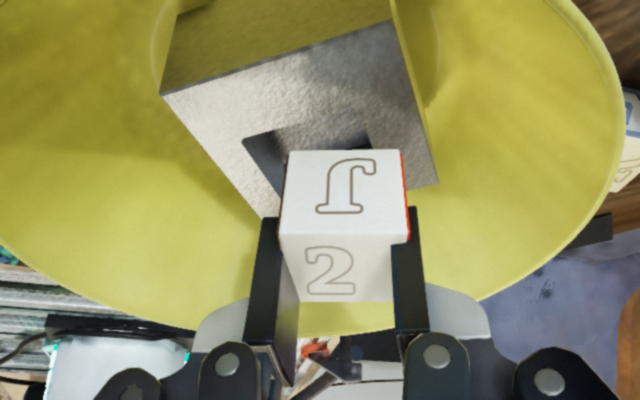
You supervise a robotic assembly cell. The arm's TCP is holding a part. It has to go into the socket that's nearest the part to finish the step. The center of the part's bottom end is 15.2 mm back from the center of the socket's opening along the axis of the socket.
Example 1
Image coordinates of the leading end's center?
[344, 187]

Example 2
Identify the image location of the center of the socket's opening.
[316, 160]

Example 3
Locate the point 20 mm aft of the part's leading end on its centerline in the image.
[343, 240]

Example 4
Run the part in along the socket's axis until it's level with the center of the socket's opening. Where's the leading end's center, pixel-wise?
[342, 148]

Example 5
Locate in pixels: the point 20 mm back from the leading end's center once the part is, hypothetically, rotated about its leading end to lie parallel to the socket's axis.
[348, 245]

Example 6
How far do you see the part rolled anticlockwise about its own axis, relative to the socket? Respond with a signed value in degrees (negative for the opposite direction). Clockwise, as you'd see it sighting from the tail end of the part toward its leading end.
-16

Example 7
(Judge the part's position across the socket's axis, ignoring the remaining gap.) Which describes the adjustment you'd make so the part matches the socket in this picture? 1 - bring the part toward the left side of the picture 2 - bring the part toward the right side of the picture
1

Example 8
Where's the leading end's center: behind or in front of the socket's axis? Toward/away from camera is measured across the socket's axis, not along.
in front

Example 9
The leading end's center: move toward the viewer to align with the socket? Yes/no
no

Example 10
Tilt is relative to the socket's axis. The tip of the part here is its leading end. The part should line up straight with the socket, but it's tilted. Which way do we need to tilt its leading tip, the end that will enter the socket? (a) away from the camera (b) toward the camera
b

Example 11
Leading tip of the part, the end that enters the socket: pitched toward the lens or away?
Away

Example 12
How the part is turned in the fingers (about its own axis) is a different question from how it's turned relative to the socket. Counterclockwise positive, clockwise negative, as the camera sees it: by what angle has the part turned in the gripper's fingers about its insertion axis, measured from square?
-7°

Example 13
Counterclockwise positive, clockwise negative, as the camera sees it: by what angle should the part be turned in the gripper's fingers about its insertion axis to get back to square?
7°

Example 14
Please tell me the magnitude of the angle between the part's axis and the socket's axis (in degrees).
8
